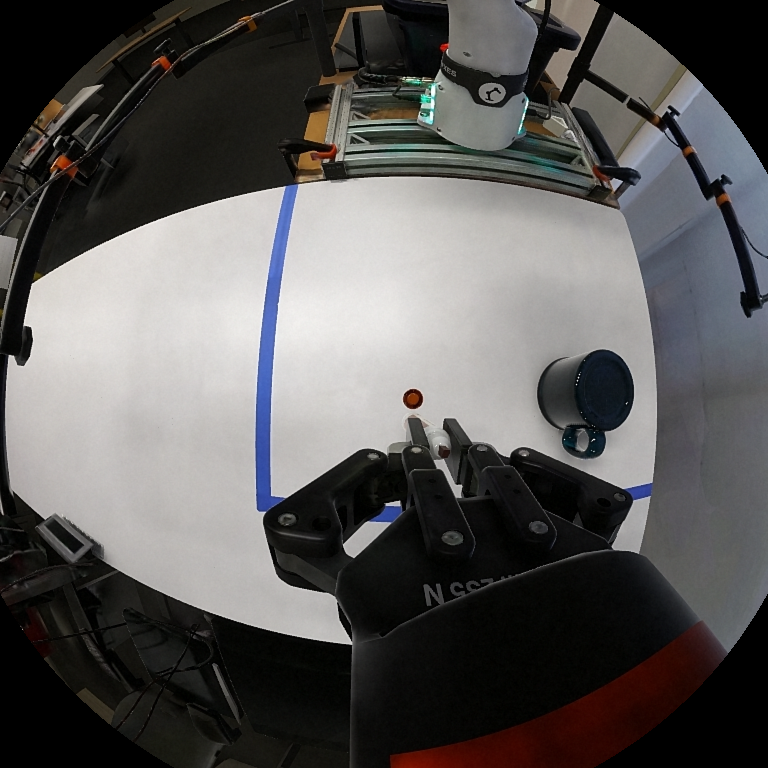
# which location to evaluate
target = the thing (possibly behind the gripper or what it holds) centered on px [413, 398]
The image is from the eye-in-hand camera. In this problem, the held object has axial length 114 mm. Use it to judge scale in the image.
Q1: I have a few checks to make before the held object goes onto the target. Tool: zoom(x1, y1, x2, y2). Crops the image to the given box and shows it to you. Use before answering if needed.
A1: zoom(360, 380, 460, 480)
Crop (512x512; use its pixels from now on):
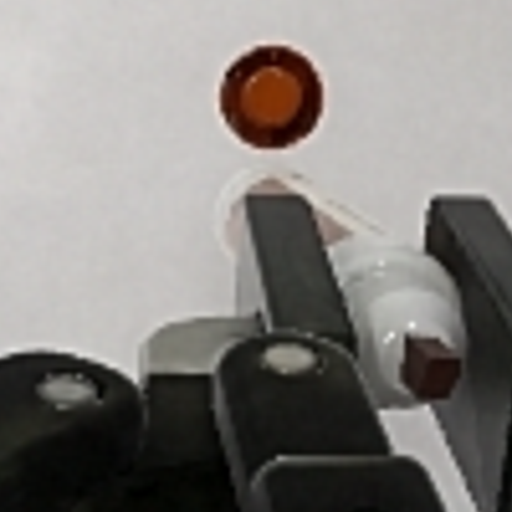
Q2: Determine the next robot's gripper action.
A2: Tilt the held object's back end 5.7 degrees left and 4.6 degrees up in the image, pivoting on its leading end. Shift the held object 1 mm right and 20 mm up in the image. Then guide it straight on.
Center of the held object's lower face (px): (267, 217)
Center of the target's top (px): (273, 96)
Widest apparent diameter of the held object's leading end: 110 px
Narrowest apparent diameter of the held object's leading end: 107 px
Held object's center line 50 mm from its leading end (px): (320, 267)
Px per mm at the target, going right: 5.9
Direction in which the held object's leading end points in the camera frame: [-0.04, 0.00, 1.00]
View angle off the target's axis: 2.8 degrees
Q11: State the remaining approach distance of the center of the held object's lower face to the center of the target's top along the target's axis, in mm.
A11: Hard to tell from nearly end-on: about 10 to 37 mm. A side view would settle it.
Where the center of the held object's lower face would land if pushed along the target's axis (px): (264, 213)
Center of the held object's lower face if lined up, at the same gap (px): (276, 93)
